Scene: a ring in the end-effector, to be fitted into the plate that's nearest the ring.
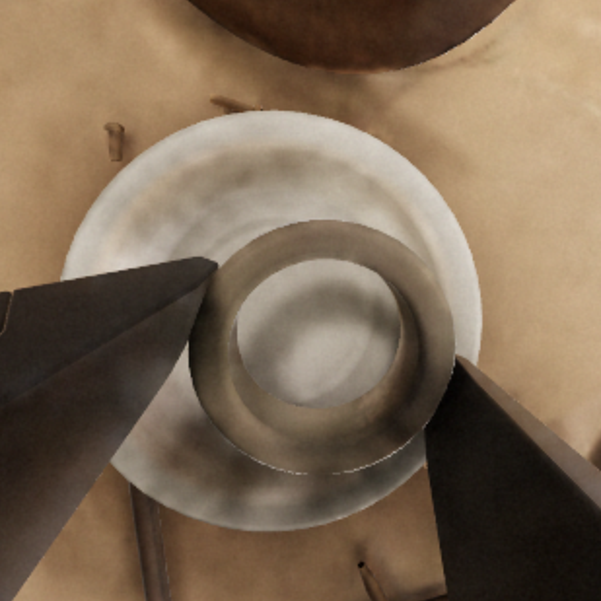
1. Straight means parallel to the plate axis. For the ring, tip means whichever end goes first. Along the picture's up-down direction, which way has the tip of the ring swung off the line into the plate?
Upward
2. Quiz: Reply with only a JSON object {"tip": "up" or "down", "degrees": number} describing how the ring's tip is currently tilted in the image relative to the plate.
{"tip": "up", "degrees": 7}
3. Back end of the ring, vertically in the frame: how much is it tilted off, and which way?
7°, down
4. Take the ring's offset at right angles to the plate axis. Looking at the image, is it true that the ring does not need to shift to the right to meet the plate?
Yes
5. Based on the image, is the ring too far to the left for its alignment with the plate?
No
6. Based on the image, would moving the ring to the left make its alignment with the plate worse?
No
